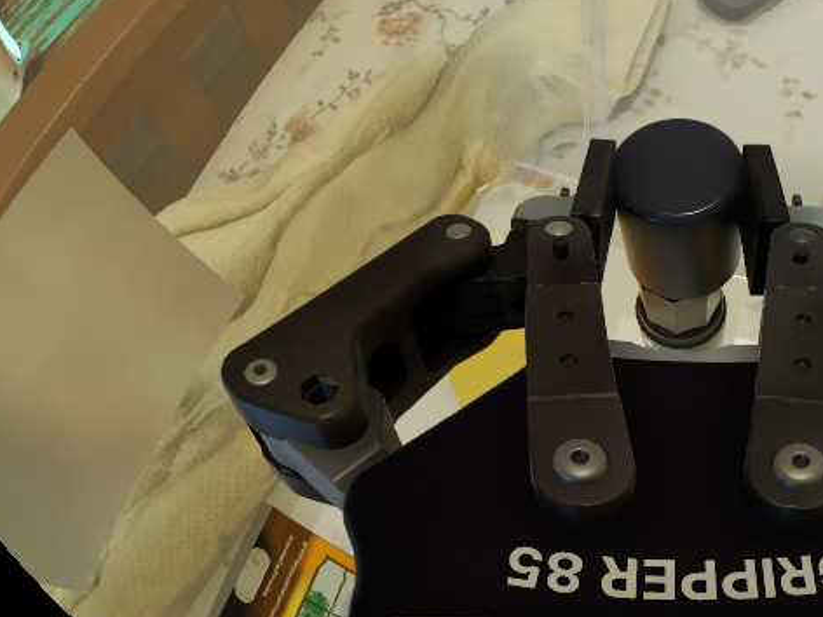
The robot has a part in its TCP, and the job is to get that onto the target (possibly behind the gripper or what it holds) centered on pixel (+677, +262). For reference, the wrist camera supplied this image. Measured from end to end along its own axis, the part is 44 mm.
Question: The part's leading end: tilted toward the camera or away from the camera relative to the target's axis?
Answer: Toward
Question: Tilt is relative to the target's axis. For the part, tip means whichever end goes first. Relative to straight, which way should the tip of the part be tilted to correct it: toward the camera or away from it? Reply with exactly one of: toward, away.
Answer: away
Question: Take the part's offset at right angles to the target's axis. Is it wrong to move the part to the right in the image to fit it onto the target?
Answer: Yes
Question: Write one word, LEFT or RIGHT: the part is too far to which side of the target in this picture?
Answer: RIGHT
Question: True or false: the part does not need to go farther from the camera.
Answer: False
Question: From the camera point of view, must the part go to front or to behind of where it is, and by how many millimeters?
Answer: To behind, 1.7 mm
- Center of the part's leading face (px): (683, 249)
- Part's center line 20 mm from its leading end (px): (680, 215)
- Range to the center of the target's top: 20.6 cm
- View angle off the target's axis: 24°
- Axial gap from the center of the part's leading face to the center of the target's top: 12.7 mm
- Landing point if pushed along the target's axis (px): (684, 266)
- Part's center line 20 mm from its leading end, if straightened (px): (681, 219)
